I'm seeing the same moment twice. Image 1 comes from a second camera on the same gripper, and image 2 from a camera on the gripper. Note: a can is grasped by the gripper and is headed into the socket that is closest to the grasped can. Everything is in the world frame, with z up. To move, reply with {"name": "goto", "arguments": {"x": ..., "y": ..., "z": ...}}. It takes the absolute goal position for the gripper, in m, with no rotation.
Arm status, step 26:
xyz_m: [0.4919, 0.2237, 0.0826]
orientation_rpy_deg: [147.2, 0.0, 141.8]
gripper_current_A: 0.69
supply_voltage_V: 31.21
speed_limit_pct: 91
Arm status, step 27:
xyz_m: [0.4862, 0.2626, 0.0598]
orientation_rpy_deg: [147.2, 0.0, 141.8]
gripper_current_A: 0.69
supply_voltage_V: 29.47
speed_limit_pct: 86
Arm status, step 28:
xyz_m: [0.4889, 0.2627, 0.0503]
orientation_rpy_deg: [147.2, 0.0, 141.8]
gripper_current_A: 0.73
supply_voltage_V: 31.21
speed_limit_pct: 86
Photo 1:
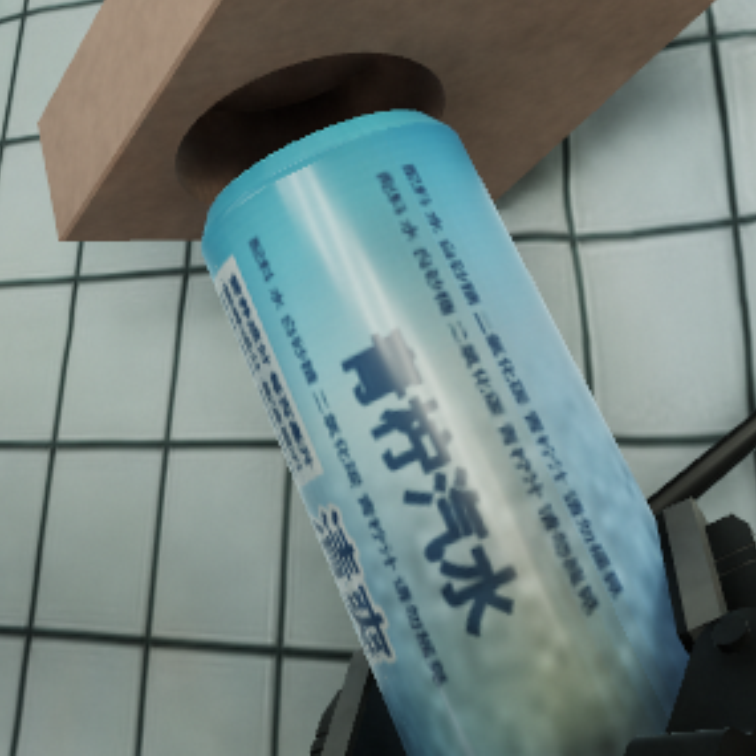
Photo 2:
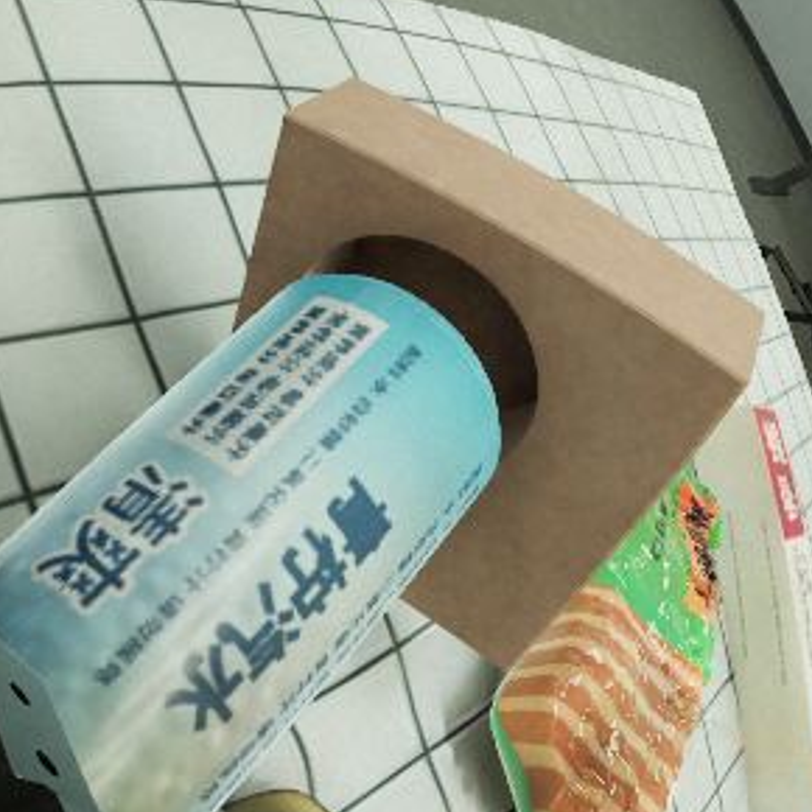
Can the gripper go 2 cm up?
{"name": "goto", "arguments": {"x": 0.4889, "y": 0.2627, "z": 0.0703}}
